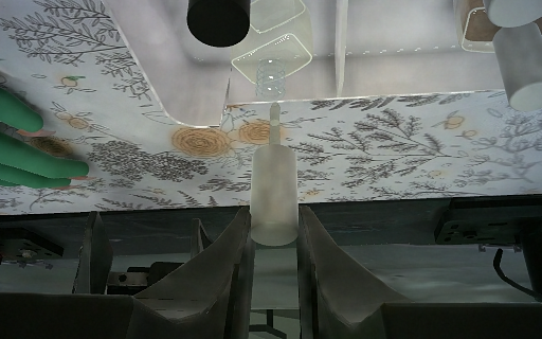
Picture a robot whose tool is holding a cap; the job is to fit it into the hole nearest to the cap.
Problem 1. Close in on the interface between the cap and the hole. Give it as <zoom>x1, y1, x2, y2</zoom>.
<zoom>210, 50, 340, 180</zoom>
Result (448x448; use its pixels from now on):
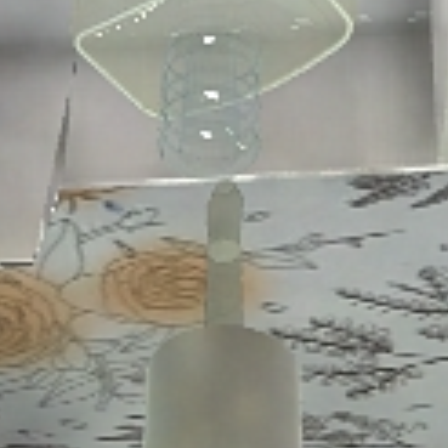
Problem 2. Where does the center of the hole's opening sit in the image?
(208, 153)
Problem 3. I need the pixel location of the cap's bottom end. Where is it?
(224, 186)
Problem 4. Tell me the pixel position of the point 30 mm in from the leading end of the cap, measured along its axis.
(222, 396)
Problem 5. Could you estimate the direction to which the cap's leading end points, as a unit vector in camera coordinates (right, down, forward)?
[0.01, -0.79, 0.61]
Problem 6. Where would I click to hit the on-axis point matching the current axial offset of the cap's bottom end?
(208, 174)
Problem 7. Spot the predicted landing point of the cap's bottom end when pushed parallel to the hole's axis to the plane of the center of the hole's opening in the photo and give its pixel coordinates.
(225, 165)
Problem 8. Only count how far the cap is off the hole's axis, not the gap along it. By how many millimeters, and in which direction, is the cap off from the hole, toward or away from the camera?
2.0 mm away from the camera
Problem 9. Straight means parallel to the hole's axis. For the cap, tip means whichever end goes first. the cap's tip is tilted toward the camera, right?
no
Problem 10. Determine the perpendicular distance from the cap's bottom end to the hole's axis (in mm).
2.8 mm
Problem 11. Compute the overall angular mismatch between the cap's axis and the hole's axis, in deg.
9°
